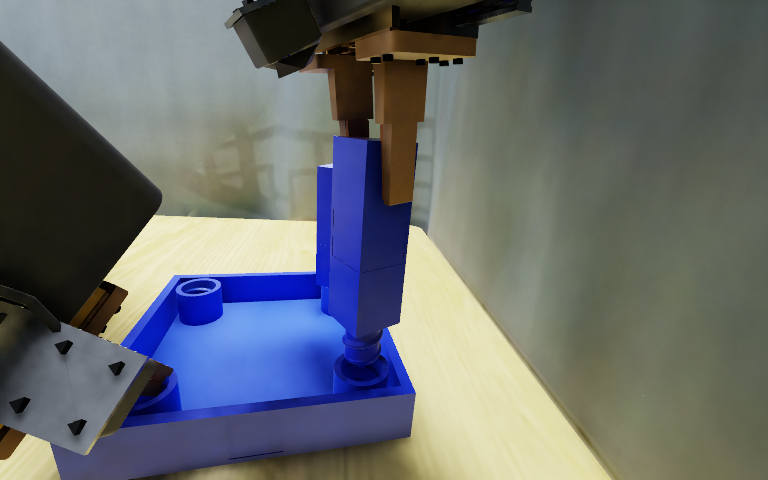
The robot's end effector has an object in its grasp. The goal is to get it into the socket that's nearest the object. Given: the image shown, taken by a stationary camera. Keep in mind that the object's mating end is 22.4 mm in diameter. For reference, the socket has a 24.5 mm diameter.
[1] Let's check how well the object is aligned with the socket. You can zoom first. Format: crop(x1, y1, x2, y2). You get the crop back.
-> crop(280, 240, 480, 440)
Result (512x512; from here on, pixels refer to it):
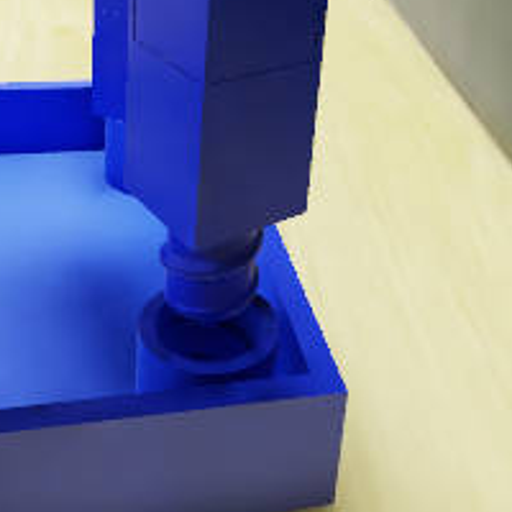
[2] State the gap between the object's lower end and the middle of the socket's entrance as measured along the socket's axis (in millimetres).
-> 1.5
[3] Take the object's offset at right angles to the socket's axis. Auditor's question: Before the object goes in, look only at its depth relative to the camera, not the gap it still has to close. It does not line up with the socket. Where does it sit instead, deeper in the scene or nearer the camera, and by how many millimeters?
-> Deeper in the scene, 7.9 mm
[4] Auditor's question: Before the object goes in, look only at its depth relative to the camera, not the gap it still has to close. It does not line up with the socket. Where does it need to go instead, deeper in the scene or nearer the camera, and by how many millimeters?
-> Nearer the camera, 7.9 mm
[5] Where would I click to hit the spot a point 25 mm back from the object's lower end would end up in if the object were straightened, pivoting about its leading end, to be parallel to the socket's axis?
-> (213, 200)
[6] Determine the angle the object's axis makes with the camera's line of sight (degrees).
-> 53
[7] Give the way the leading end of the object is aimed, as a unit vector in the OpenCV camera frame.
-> [-0.08, 0.95, 0.31]
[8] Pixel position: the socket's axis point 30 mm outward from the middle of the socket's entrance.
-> (216, 206)
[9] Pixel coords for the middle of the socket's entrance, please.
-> (209, 323)
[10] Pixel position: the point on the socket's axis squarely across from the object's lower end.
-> (209, 317)
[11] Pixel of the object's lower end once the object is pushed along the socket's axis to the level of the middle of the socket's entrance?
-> (207, 300)
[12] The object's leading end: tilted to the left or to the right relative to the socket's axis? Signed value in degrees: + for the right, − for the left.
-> 0
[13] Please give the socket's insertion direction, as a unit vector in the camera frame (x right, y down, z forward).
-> [-0.07, 0.95, 0.32]
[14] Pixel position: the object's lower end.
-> (207, 295)
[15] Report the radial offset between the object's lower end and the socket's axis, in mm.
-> 7.9
